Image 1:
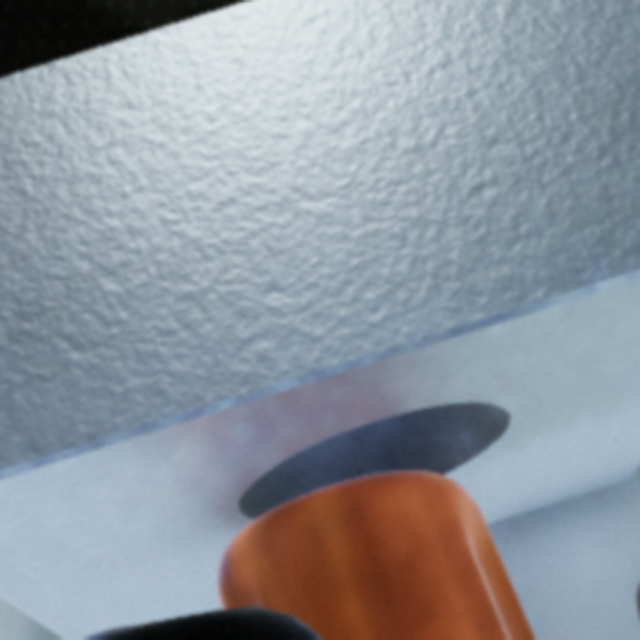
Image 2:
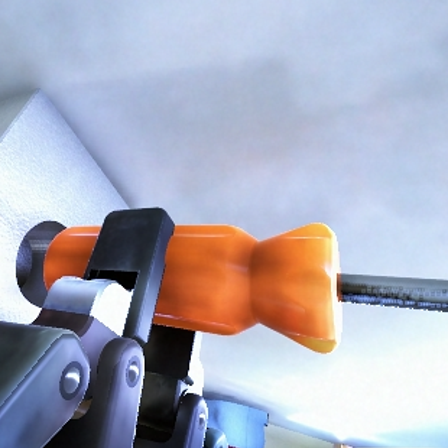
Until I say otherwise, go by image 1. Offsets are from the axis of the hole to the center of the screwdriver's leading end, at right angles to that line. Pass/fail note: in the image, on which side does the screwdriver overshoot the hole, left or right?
Left
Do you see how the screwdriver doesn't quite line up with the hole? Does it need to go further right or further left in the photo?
It needs to go further right.
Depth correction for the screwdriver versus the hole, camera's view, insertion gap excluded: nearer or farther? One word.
nearer
